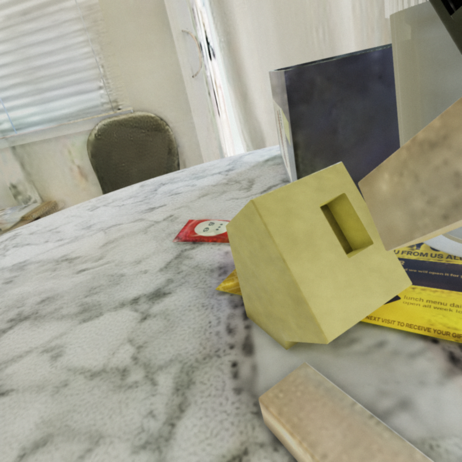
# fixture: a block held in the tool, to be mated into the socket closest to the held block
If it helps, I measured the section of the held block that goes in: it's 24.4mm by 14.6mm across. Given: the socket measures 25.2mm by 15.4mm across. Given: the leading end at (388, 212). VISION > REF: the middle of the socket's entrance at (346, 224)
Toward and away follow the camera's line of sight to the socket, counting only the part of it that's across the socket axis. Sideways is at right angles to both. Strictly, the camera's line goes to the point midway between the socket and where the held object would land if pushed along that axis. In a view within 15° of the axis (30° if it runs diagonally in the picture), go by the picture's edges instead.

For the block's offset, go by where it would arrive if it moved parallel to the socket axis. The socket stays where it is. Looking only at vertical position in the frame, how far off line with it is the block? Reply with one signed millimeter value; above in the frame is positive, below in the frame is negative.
-2.4 mm
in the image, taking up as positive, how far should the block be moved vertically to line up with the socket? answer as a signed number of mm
+2.4 mm
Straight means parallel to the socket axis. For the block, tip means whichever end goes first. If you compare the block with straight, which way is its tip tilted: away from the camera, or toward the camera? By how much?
Away from the camera, 3 degrees
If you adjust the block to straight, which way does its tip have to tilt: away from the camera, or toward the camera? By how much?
Toward the camera, 3 degrees
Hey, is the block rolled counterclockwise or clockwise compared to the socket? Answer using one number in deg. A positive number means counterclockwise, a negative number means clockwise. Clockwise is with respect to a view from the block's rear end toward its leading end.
-14
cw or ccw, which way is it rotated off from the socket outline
cw
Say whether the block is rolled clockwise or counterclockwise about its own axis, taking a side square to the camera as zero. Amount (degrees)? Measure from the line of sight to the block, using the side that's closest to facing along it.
Clockwise, 15°
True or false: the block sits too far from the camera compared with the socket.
False
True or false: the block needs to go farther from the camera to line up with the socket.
True
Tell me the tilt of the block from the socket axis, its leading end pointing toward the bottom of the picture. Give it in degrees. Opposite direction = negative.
5
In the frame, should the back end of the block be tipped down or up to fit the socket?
down
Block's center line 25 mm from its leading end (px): (450, 175)
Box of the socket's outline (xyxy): [318, 192, 374, 258]
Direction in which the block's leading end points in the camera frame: [-0.21, 0.33, 0.92]
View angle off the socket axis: 40°
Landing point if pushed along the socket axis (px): (335, 236)
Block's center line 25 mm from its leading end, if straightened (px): (458, 181)
